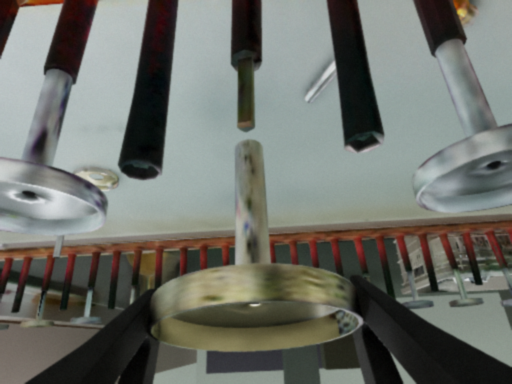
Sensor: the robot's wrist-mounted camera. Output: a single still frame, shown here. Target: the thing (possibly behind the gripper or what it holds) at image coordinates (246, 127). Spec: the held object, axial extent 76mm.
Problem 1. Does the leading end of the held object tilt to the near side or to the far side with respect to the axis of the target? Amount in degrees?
Far side, 10 deg

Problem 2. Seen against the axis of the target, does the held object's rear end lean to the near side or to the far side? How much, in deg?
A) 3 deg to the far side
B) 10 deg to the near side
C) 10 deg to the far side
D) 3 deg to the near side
B

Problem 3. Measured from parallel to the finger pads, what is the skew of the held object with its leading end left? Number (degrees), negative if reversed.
0

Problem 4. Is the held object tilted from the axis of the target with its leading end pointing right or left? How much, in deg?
0 deg

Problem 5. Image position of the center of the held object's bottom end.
(248, 149)

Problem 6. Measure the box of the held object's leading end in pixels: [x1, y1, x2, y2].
[234, 139, 262, 158]

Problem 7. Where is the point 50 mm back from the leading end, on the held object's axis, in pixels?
(252, 254)

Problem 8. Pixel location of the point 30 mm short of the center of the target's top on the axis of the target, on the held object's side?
(248, 186)

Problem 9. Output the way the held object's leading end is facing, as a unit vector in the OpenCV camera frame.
[-0.04, -0.82, 0.57]

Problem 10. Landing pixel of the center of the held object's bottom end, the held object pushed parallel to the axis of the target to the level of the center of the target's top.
(247, 126)
